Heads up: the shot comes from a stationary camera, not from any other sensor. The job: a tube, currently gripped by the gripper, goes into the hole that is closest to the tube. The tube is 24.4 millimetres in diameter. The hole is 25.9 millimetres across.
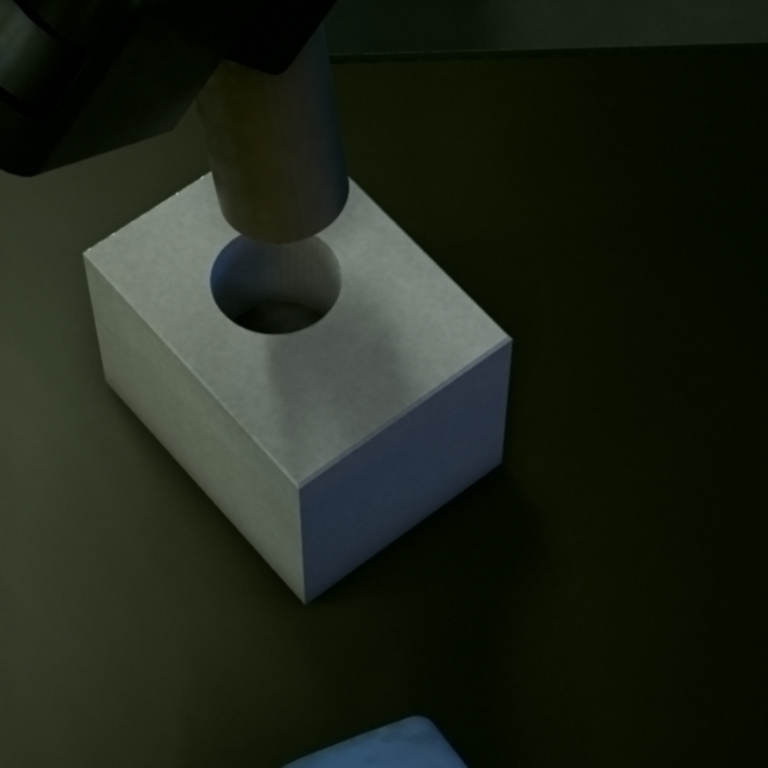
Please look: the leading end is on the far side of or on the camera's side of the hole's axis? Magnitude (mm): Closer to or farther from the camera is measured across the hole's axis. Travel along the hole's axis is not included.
Camera's side, 2 mm
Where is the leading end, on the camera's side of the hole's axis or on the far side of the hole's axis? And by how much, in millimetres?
Camera's side, 2 mm
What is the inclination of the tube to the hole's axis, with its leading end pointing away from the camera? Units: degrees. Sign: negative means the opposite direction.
-4.0
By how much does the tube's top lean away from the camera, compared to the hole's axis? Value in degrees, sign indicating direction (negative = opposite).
4.0
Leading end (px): (284, 192)
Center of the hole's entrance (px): (276, 279)
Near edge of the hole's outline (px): (279, 334)
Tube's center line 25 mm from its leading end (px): (266, 102)
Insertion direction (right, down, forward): [0.00, 0.53, 0.85]
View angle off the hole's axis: 34.4 degrees
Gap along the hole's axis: 30 mm
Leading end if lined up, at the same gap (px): (270, 186)
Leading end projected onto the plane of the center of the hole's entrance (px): (289, 284)
